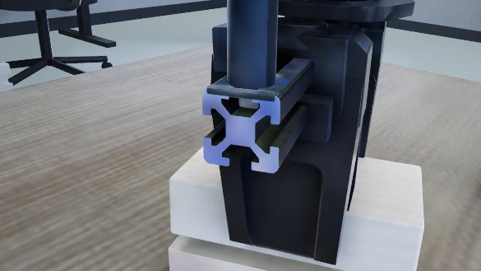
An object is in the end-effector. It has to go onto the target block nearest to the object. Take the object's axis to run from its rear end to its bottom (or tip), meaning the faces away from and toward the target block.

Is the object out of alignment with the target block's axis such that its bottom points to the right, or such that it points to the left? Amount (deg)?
1° left
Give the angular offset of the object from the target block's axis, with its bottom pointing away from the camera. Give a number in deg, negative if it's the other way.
-1
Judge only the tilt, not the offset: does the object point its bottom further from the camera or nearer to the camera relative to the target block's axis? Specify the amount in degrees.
1° nearer
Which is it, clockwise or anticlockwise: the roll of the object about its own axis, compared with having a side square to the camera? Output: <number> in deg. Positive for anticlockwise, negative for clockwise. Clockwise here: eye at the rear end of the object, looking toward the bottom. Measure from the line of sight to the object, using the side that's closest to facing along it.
-11
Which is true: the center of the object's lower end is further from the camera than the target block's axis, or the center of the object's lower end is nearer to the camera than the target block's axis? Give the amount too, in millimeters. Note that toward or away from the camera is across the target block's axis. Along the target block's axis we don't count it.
2 mm nearer
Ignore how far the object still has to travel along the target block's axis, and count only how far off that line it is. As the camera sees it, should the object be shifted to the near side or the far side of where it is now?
the far side
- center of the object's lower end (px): [298, 223]
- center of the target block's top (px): [293, 235]
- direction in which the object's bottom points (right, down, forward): [-0.07, 0.95, 0.32]
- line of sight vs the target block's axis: 52°
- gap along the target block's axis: 5 mm
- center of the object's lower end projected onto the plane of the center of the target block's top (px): [297, 239]
